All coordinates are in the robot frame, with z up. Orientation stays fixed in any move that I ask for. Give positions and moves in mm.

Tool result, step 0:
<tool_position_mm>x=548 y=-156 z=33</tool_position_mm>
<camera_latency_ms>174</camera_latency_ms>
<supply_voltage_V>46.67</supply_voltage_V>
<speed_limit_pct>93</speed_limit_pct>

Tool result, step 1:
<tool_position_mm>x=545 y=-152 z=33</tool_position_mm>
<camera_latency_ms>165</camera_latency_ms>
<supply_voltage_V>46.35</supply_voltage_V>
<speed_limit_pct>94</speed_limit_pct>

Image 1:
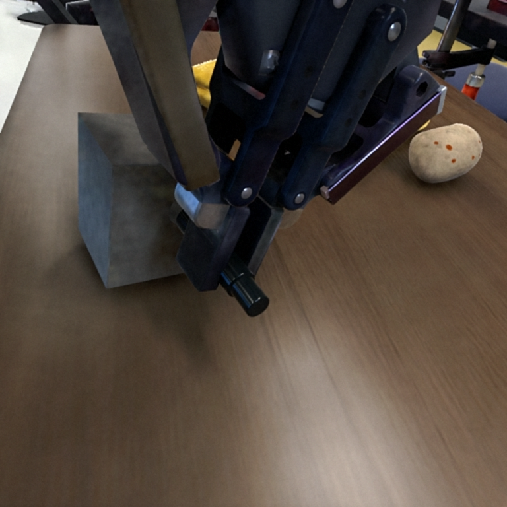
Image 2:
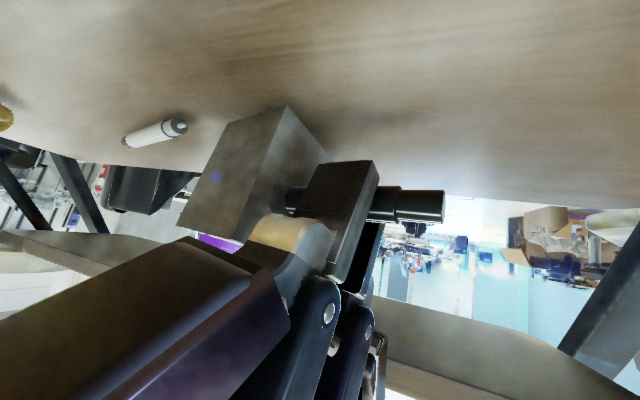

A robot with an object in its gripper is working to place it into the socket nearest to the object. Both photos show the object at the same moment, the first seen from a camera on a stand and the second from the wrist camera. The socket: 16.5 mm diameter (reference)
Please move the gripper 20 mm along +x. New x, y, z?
x=565 y=-152 z=33
